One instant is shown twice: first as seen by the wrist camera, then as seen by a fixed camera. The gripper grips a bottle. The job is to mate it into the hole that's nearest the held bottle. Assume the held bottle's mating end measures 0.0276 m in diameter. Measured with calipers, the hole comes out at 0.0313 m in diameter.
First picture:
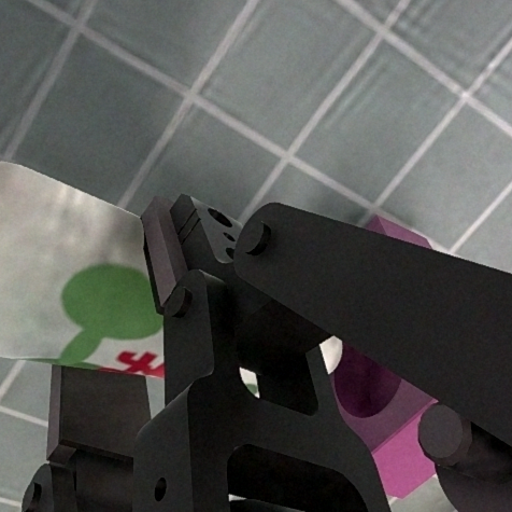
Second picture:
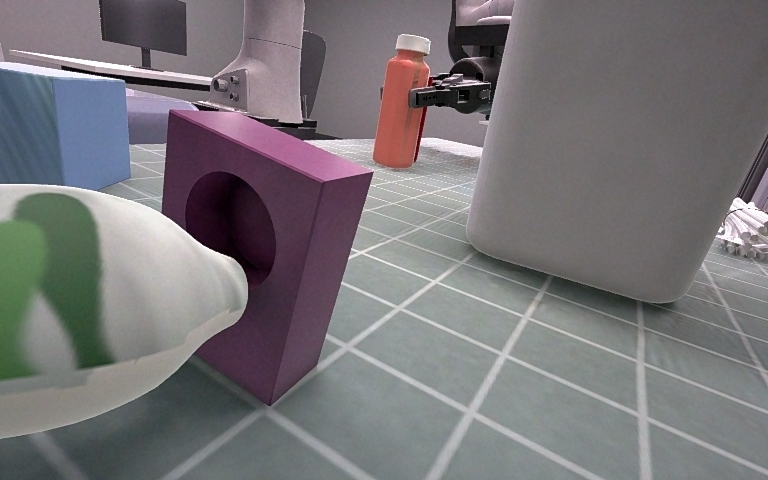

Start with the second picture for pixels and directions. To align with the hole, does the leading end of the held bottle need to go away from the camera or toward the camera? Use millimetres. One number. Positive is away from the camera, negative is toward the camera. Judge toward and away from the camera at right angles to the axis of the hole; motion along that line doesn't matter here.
0.6
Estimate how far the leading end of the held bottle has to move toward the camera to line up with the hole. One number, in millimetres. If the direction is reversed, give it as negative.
-0.6
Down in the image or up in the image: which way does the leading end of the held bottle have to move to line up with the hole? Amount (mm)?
Up, 13.3 mm
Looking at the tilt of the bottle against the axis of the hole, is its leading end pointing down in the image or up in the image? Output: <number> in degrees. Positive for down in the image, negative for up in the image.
16.9
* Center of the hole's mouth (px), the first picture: (367, 362)
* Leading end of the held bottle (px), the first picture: (321, 349)
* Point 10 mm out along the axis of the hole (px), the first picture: (340, 353)
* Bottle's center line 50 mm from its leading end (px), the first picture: (201, 315)
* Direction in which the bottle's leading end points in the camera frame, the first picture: [0.74, 0.33, 0.58]
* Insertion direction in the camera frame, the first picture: [0.87, 0.38, 0.31]
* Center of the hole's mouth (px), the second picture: (227, 233)
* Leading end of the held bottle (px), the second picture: (225, 291)
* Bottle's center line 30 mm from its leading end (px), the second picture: (83, 301)
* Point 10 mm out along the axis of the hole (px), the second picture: (194, 242)
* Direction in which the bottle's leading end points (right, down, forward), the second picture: [0.48, 0.05, 0.88]
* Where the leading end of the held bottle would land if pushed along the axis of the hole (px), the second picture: (248, 280)
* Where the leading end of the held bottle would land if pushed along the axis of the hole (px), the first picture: (340, 356)
